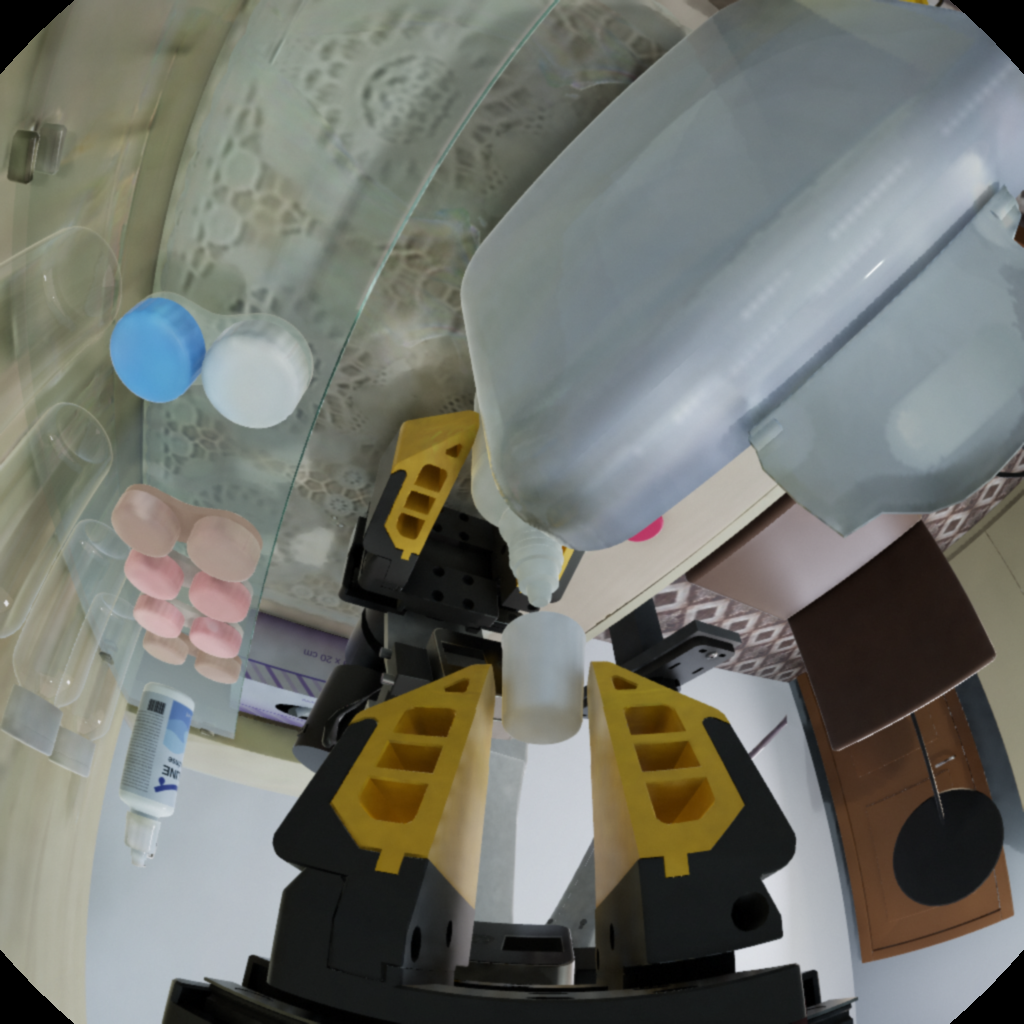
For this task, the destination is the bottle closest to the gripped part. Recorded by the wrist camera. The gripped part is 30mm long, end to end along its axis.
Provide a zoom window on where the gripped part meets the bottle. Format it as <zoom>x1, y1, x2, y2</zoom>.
<zoom>450, 560, 650, 760</zoom>
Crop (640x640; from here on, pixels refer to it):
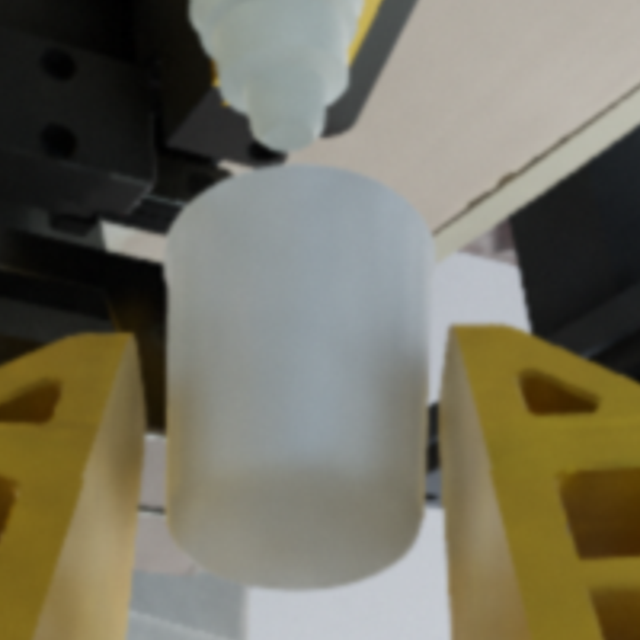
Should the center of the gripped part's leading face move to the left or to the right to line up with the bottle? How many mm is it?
0 mm
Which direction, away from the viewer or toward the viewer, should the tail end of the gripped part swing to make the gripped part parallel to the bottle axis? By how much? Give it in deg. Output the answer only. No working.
Away, 15.8 deg
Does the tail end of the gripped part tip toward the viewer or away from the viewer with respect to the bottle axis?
Toward
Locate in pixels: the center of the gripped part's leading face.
[299, 257]
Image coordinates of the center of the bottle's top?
[289, 138]
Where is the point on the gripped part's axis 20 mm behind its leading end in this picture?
[296, 432]
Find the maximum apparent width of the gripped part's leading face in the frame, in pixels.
270 px
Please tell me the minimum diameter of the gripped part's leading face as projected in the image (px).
181 px
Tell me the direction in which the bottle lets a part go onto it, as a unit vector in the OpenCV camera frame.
[-0.05, -0.73, 0.69]
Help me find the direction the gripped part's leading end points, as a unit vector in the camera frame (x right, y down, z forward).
[0.06, -0.52, 0.85]
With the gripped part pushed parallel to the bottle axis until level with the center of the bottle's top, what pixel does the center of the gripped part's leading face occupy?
[287, 141]
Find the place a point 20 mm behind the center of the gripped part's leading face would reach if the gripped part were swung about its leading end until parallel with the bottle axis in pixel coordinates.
[320, 461]
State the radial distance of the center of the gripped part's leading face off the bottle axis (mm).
1 mm
